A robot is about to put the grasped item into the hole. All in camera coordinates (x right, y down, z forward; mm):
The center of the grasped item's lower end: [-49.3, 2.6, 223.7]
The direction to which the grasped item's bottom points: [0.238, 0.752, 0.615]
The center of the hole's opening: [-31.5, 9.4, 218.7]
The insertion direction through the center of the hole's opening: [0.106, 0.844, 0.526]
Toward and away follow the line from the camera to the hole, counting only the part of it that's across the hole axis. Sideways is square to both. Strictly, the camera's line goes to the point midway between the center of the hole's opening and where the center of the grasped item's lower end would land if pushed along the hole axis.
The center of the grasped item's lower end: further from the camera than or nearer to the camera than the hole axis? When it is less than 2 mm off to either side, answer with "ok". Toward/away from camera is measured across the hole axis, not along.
Further
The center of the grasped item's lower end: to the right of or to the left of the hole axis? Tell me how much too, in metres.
0.0145 m left
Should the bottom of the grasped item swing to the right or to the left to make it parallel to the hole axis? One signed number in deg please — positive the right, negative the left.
-9
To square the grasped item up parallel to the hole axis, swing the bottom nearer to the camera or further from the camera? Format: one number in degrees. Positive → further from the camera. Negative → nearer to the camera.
-5
